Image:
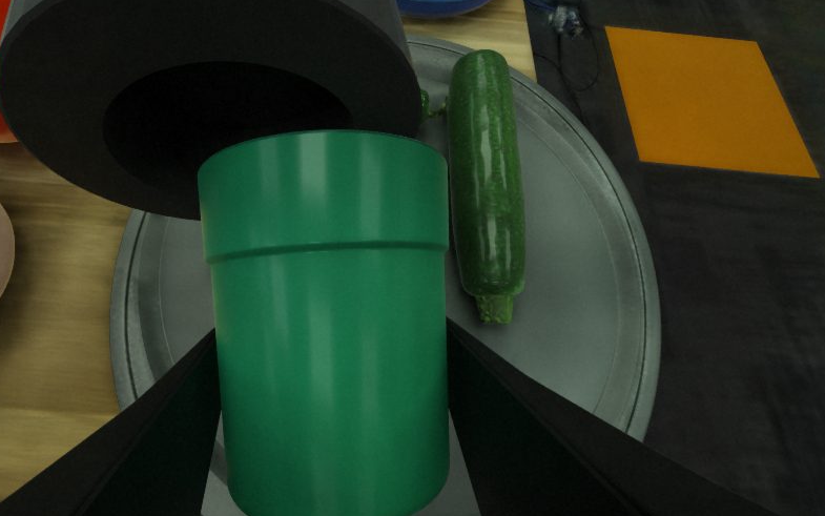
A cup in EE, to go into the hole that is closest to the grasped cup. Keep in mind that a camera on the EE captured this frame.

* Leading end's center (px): (325, 181)
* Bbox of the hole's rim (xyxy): [102, 61, 357, 203]
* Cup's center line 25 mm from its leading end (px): (328, 259)
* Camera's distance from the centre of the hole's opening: 12.3 cm
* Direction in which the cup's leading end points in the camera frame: [-0.06, -0.98, 0.18]
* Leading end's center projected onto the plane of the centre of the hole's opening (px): (320, 145)
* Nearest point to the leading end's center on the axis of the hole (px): (244, 190)
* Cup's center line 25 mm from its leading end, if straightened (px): (335, 256)
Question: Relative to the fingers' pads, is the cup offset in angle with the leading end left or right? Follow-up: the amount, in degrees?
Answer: 1° left
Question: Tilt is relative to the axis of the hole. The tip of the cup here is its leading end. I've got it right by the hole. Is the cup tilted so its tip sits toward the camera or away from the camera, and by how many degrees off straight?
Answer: Tip toward the camera, 11°
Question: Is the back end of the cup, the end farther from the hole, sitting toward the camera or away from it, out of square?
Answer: Away from it
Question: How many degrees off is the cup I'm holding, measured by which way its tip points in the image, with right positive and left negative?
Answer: 4°
